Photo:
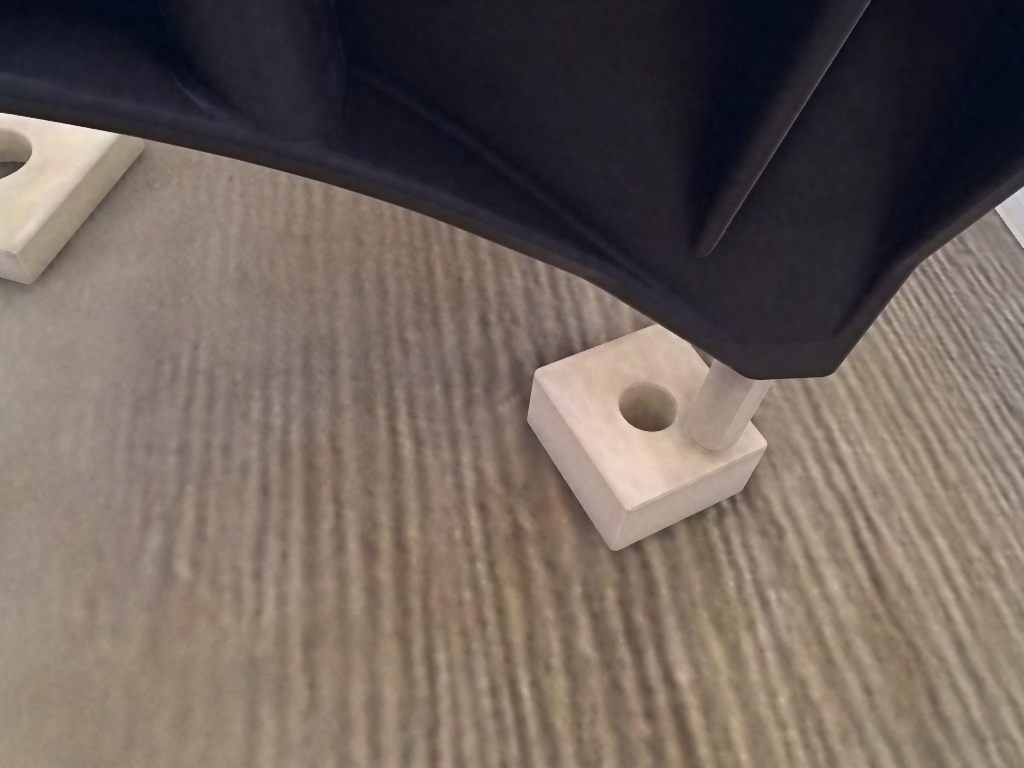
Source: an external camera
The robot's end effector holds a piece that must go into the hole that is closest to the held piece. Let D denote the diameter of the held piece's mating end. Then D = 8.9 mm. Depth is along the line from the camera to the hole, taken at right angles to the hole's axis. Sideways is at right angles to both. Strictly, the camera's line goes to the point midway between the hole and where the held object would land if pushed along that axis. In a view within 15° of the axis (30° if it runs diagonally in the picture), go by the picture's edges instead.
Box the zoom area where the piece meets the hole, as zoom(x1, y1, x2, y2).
zoom(540, 350, 800, 610)
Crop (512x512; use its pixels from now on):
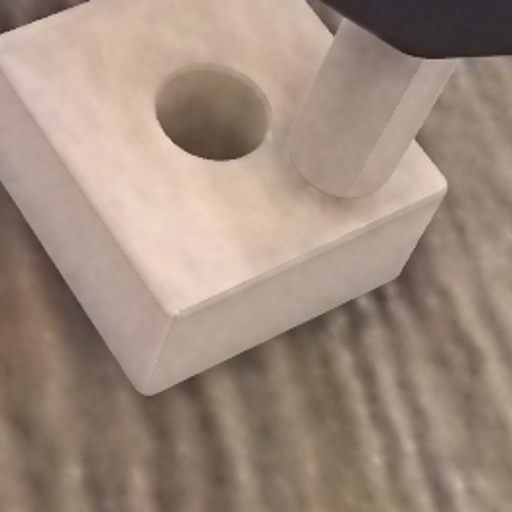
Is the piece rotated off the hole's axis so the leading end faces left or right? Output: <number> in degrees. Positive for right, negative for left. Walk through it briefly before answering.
Leading end at (339, 155)
10 mm back along its center line: (374, 86)
If it were straight, that would be at (372, 83)
The difference has a component of 3.3 px right
At about 13.35 px/mm, that's 3.3 / 13.35 = 0.2 mm
Its rear end leans asin(0.2 / 10) = 1° that way, so its leading end points left
Final answer: -1
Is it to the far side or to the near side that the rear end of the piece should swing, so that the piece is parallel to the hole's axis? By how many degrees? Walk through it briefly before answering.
Leading end at (339, 155)
10 mm back along its center line: (374, 86)
If it were straight, that would be at (372, 83)
The difference has a component of 2.3 px to the near side
At about 9.98 px/mm, that's 2.3 / 9.98 = 0.2 mm
Its rear end leans asin(0.2 / 10) = 1° that way, so its leading end points to the far side
Final answer: far side, 1°
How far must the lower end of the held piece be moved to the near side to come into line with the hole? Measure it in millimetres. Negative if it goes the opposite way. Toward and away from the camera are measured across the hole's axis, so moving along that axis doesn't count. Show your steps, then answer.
Leading end at (339, 155), hole at (214, 108)
Gap along the axis ≈ 3.2 mm
Pushed straight in, it lands at (328, 176)
Its miss has a component of 20.5 px to the near side
Scale that way ≈ 9.49 px/mm
Offset = 20.5 / 9.49 = 2.2 mm
Final answer: -2.2
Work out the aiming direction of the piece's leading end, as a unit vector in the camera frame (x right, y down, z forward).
[-0.09, 0.57, 0.82]
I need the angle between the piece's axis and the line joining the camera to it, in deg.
36°
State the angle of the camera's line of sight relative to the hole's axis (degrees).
38°
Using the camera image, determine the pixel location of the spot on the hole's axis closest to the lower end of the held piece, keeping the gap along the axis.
(221, 86)
